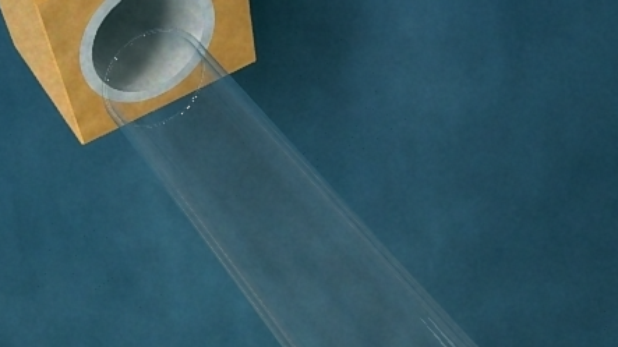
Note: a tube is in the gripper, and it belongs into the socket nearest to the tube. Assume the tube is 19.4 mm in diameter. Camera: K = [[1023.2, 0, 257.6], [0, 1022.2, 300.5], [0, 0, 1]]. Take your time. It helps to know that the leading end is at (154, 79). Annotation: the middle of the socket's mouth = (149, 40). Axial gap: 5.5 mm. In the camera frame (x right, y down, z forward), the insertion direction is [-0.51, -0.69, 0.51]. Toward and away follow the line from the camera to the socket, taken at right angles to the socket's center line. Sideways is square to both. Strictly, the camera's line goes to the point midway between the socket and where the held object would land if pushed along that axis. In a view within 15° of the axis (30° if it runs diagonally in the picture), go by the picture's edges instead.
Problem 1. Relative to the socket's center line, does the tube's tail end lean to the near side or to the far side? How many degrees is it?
6° to the near side

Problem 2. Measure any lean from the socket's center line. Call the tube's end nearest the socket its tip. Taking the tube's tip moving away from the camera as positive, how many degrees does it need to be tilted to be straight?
-6°

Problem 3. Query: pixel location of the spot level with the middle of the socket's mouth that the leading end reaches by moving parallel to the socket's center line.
(139, 60)

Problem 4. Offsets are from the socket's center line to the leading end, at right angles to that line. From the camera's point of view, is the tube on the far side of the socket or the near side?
The far side

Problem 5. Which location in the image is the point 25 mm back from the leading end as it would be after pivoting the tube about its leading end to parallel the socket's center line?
(227, 172)

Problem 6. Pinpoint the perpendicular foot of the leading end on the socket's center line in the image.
(163, 58)

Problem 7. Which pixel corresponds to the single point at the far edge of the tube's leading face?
(181, 112)

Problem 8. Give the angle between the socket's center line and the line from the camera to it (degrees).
44

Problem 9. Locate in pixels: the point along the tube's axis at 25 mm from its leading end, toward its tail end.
(223, 162)

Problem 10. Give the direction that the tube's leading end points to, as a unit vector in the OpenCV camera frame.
[-0.48, -0.64, 0.60]

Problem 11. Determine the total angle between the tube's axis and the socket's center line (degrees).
6
